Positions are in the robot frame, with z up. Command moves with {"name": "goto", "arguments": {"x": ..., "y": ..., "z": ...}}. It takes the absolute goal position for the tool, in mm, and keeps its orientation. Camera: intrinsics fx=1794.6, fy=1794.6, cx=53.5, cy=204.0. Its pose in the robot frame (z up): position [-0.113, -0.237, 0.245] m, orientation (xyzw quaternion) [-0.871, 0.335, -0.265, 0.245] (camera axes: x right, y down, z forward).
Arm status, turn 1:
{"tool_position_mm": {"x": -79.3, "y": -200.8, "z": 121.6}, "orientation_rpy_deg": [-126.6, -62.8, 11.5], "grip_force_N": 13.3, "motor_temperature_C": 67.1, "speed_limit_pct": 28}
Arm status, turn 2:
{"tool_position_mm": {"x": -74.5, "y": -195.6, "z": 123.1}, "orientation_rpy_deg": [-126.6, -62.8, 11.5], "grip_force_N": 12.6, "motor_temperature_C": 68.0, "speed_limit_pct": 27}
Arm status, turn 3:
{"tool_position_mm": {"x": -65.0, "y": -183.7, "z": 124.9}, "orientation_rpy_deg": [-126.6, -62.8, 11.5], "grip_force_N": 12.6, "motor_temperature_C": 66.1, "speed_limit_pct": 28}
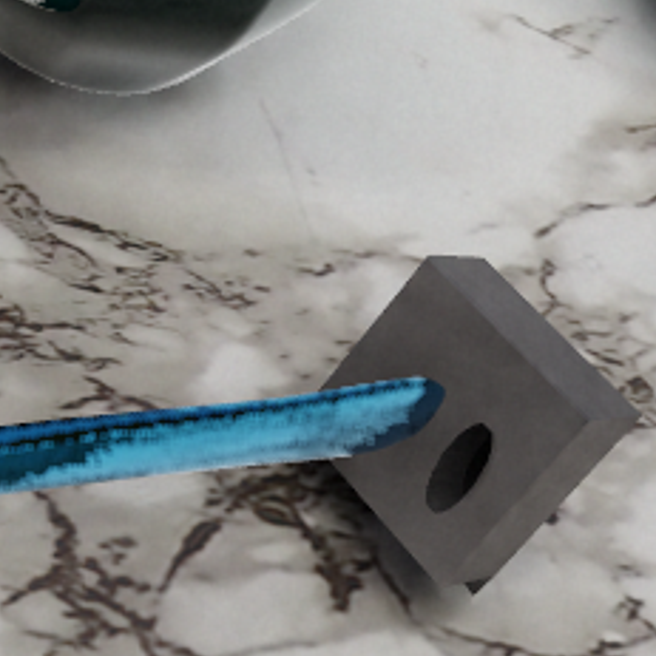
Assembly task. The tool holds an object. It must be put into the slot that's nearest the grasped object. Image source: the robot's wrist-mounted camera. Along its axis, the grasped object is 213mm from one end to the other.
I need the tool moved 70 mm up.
{"name": "goto", "arguments": {"x": -65.0, "y": -183.7, "z": 194.9}}
